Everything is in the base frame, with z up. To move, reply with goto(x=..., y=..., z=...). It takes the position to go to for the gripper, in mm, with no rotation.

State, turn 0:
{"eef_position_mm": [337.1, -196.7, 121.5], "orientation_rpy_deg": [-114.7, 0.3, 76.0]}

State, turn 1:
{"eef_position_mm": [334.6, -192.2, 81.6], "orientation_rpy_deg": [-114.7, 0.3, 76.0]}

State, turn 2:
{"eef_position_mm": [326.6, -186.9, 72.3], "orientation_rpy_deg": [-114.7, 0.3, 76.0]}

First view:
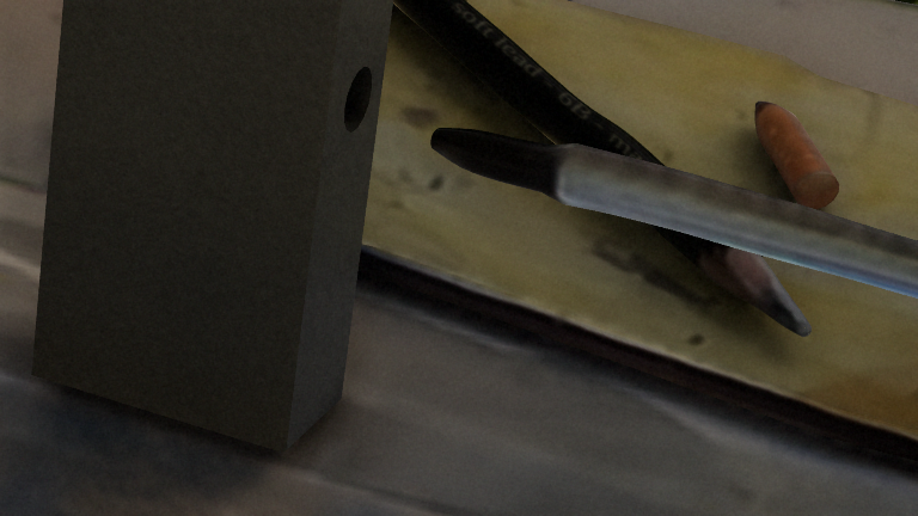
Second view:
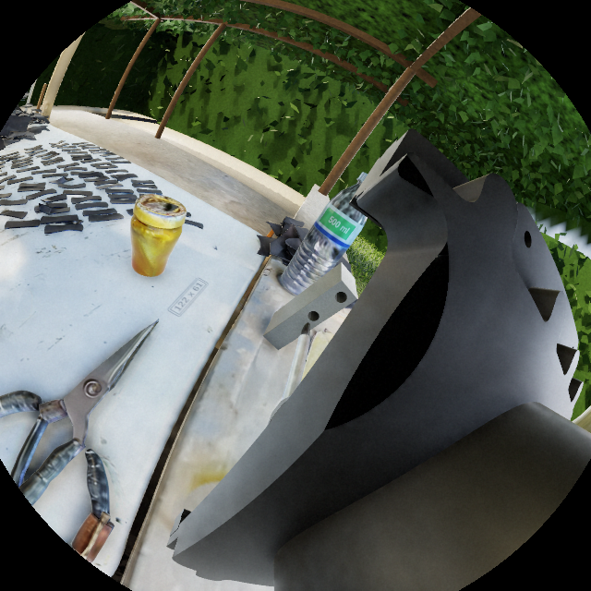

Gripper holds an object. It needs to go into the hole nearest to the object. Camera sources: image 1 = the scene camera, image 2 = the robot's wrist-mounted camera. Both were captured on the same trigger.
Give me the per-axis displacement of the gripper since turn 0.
[-10.5, 9.8, -49.2]
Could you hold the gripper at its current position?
goto(x=326.6, y=-186.9, z=72.3)
